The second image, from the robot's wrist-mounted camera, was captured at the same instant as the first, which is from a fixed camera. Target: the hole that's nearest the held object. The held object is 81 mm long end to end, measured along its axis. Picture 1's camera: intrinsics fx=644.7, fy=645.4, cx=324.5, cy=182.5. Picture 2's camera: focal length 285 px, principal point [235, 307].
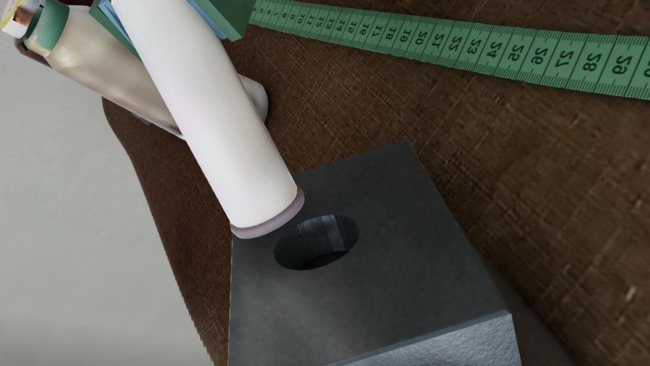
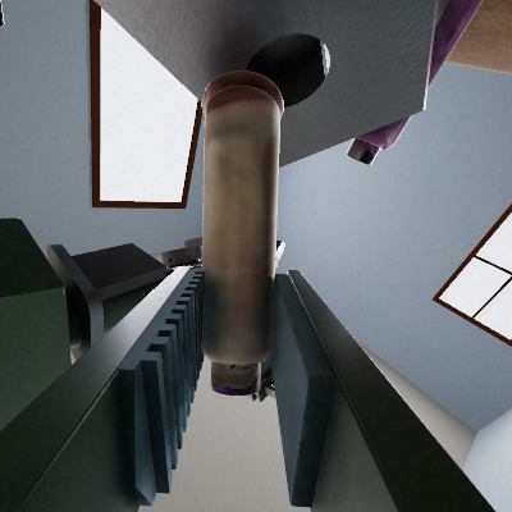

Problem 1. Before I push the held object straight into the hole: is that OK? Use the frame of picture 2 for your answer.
Not yet. Tilt the held object's back end 8.8° to the right, pivoting on its leading end. Shift the held object 13 mm to the right and 5 mm further from the camera. Then slide it straight in.
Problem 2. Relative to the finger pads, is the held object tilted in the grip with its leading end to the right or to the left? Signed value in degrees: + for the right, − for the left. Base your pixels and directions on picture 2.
-0.5
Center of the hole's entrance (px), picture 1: [316, 241]
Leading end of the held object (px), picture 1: [269, 214]
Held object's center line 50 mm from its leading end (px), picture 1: [182, 57]
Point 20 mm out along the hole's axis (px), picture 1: [294, 180]
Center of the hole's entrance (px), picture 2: [285, 77]
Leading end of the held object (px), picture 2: [243, 104]
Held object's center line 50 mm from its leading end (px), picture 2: [238, 278]
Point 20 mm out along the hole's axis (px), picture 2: [294, 143]
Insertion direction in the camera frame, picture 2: [-0.13, -0.99, 0.03]
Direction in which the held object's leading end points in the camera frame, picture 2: [0.03, -1.00, 0.02]
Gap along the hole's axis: 8 mm
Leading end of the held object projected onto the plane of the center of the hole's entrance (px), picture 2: [239, 77]
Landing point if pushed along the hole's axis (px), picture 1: [278, 236]
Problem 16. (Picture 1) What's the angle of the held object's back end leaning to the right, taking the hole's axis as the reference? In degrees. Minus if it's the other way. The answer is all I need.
-7.4
